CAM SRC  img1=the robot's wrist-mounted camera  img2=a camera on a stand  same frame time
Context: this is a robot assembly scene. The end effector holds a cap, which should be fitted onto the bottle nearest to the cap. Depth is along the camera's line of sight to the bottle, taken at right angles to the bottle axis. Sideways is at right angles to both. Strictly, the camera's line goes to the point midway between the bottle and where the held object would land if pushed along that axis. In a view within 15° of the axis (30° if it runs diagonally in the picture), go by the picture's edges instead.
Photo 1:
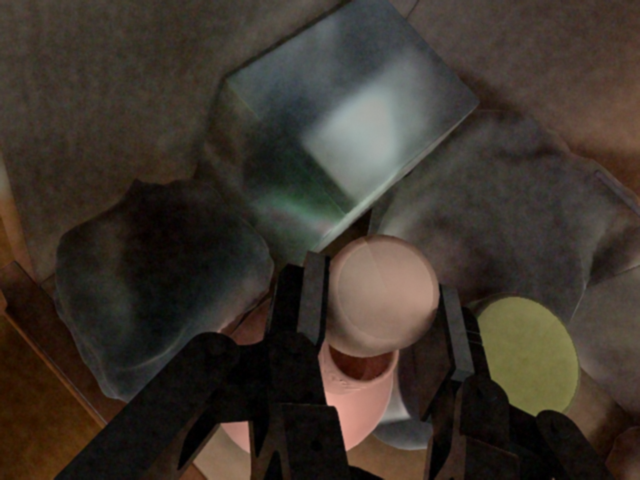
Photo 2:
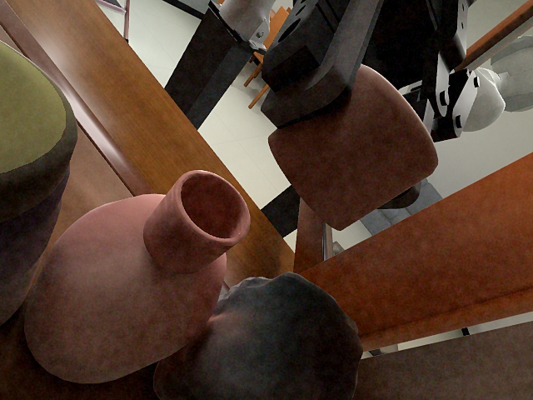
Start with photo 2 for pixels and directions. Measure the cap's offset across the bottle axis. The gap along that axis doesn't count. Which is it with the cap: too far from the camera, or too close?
Too far from the camera, 3 mm.
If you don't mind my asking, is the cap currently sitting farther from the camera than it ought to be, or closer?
farther
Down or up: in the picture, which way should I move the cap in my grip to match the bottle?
up
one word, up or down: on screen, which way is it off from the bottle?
down
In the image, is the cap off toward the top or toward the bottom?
Bottom
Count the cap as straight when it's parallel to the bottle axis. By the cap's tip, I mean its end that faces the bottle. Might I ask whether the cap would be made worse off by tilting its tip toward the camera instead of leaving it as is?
Yes
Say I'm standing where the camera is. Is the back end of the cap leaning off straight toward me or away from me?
Away
